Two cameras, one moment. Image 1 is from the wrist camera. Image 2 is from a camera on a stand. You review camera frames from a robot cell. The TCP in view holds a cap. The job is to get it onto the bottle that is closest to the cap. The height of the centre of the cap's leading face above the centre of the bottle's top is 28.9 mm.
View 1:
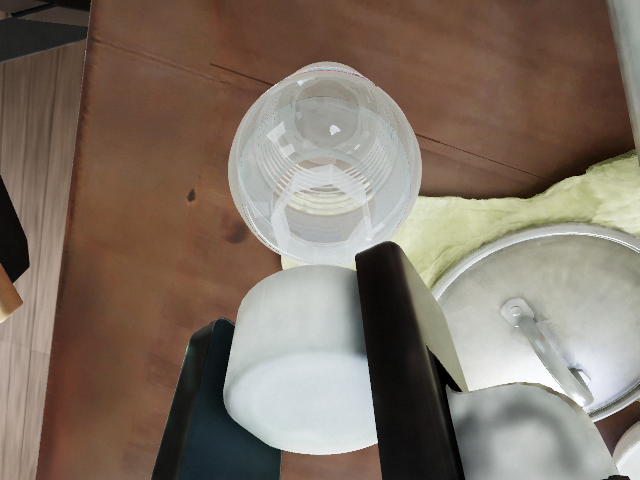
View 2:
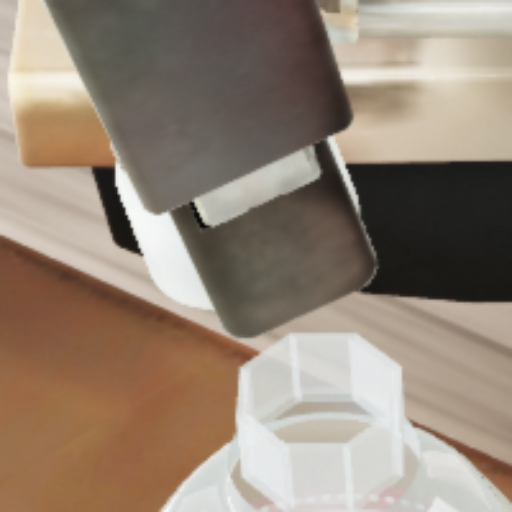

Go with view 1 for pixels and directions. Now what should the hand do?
Swing the cap's rear end 13 degrees closer to the camera, pivoting on its leading end. Move the cap 0.0077 m closer to the camera. Then push it straight on.
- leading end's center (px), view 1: [319, 326]
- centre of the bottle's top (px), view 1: [322, 227]
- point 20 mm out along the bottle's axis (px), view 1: [321, 266]
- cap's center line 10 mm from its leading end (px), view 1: [319, 372]
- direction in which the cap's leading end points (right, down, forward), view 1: [0.01, -0.60, 0.80]
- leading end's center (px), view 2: [253, 234]
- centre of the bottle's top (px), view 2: [319, 391]
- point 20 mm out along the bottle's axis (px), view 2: [311, 290]
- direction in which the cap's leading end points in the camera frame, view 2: [0.29, 0.72, 0.63]
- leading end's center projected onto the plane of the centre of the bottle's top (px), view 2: [267, 382]
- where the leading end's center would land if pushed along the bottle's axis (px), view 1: [322, 257]
